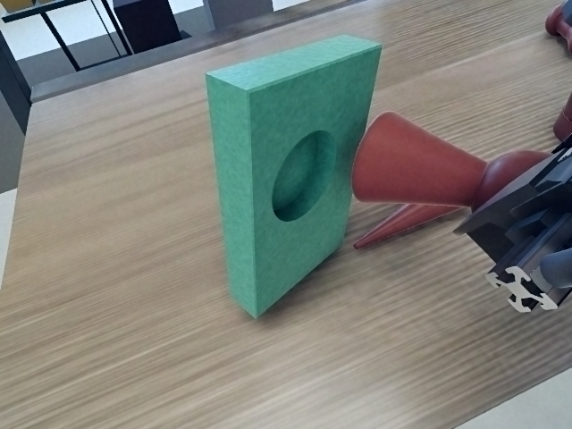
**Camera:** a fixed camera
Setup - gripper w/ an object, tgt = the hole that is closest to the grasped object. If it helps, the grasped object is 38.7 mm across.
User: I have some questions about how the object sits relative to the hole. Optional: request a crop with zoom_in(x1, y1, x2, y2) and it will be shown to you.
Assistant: zoom_in(220, 0, 520, 300)
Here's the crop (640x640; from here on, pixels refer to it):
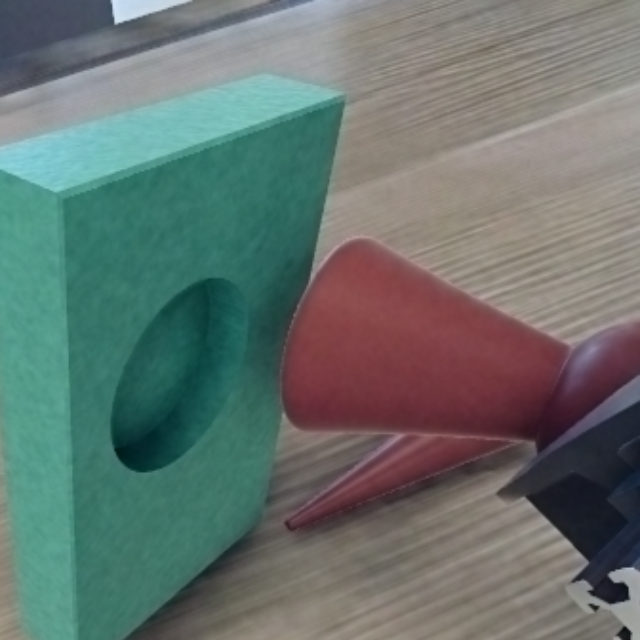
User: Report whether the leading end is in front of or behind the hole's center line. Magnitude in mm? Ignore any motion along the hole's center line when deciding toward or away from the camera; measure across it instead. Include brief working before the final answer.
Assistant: Leading end at (326, 334), hole at (184, 379)
Gap along the axis ≈ 14.3 mm
Pushed straight in, it lands at (266, 308)
Its miss has a component of 42.4 px away from the viewer
Scale that way ≈ 2.4 px/mm
Offset = 42.4 / 2.4 = 17.7 mm
Final answer: Behind, 17.7 mm
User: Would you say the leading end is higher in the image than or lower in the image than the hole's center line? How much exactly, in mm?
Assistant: Higher, 19.5 mm
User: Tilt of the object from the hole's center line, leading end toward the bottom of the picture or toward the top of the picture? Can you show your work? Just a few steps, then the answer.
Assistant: Leading end at (326, 334)
30 mm back along its center line: (481, 380)
If it were straight, that would be at (472, 399)
The difference has a component of 21.0 px toward the top of the picture
At about 5.9 px/mm, that's 21.0 / 5.9 = 3.6 mm
Its tail end leans asin(3.6 / 30) = 7° that way, so its leading end points toward the bottom of the picture
Final answer: Down
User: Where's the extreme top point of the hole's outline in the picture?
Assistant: (231, 282)
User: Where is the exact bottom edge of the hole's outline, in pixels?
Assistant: (139, 472)
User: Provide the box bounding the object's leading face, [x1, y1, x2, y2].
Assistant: [275, 235, 372, 426]
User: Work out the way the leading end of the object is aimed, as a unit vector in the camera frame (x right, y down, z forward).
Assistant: [-0.77, -0.35, 0.53]
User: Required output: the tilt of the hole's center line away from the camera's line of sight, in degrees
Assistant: 60 degrees
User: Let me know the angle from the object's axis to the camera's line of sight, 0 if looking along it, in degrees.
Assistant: 68 degrees
